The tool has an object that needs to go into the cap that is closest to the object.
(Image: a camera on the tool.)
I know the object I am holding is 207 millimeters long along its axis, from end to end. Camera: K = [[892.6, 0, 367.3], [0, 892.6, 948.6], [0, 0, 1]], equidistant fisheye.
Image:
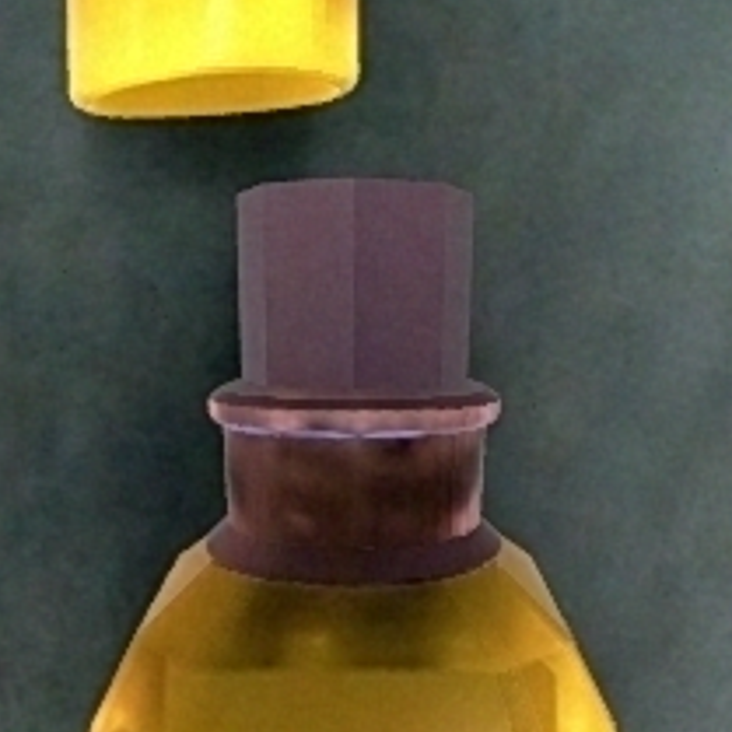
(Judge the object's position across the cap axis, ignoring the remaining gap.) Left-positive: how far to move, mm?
14 mm
